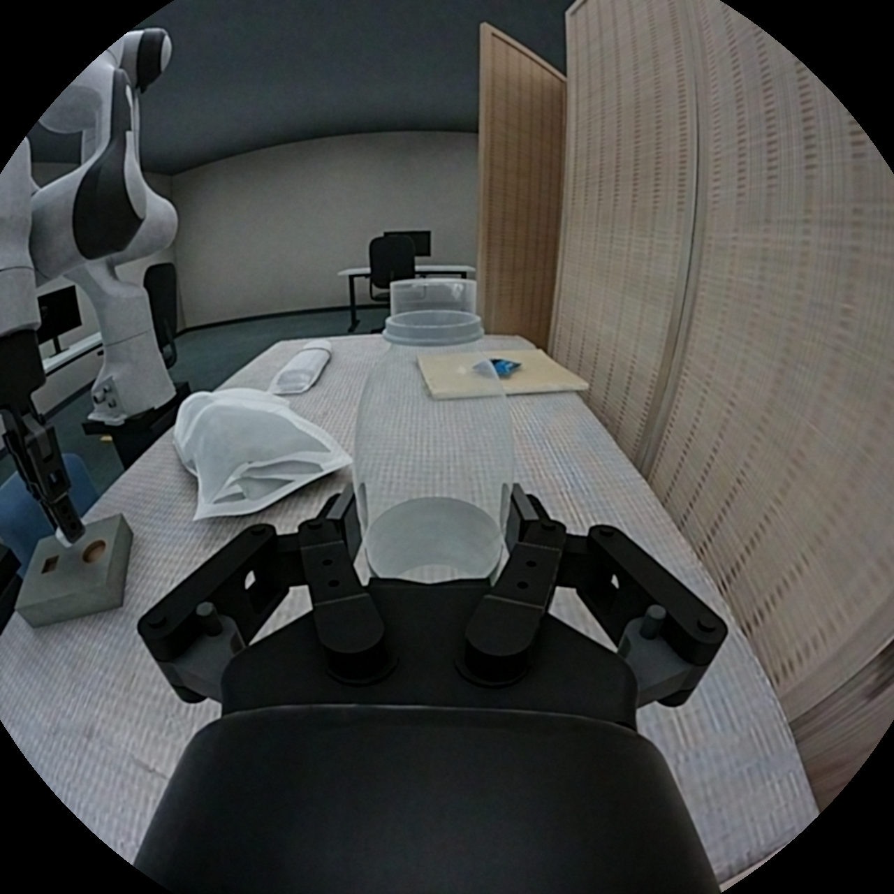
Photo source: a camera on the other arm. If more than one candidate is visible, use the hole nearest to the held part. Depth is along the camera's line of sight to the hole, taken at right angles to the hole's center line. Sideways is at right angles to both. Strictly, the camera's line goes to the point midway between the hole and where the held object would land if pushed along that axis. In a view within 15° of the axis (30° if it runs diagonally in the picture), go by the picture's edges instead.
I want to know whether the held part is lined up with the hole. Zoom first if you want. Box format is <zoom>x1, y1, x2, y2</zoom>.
<zoom>30, 510, 130, 610</zoom>
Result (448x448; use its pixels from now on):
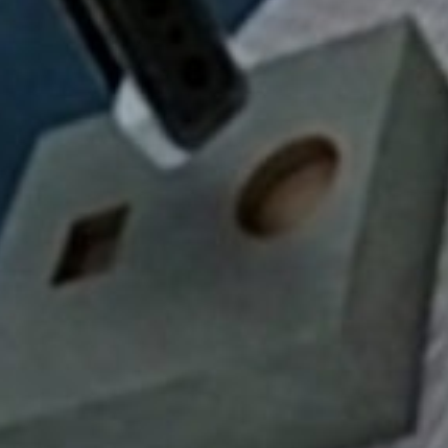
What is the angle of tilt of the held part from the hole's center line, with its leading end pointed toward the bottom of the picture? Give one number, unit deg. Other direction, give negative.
-15
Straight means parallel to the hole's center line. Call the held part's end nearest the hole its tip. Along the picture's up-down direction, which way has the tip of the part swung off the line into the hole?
Upward
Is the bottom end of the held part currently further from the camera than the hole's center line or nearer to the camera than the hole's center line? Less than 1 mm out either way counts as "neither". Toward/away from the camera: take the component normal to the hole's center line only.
nearer
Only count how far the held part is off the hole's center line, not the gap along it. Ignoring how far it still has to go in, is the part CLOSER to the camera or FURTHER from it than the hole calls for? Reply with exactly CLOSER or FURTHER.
CLOSER
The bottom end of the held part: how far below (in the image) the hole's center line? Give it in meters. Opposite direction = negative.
0.0076
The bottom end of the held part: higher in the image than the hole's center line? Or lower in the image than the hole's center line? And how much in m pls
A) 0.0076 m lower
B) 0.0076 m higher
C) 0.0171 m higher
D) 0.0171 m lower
A
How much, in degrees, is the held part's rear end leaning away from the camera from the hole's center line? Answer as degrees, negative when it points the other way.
3
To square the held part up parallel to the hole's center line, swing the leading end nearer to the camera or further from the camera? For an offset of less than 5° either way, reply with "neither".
neither
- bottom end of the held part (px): [197, 105]
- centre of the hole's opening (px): [286, 184]
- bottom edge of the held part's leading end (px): [158, 162]
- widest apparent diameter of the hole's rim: 129 px
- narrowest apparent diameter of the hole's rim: 71 px
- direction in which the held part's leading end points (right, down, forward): [0.14, 0.71, 0.69]
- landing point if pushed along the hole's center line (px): [272, 219]
